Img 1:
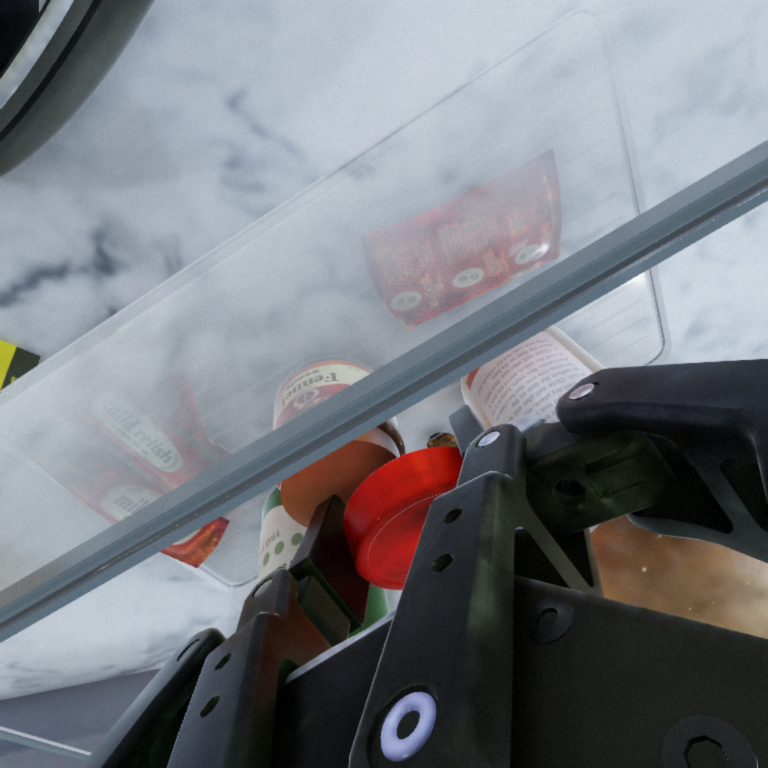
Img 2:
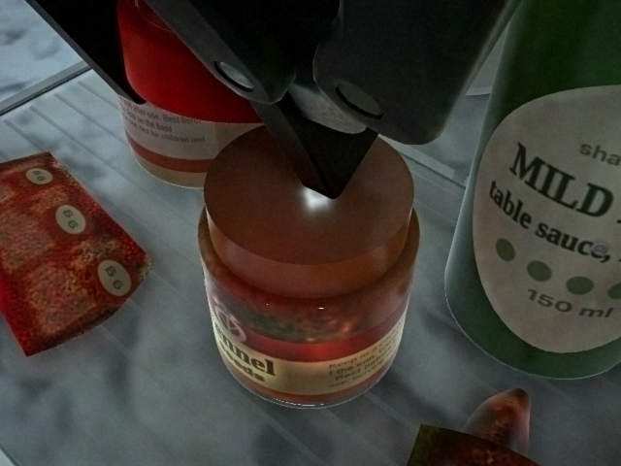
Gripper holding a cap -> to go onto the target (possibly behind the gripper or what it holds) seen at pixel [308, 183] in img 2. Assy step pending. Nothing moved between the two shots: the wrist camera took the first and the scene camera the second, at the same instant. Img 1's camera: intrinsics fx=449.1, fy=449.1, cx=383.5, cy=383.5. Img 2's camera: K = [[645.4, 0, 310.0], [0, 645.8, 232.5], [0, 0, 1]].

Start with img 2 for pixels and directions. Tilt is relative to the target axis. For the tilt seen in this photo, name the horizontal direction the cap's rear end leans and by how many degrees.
Right, 2°
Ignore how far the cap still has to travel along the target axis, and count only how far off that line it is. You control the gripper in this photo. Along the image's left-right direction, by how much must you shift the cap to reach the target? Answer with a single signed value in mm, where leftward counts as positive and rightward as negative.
-11 mm
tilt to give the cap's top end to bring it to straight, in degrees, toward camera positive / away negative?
+8°
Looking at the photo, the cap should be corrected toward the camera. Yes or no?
Yes
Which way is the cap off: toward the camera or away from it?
Away from the camera, 18 mm.
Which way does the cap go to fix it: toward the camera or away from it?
Toward the camera, 18 mm.
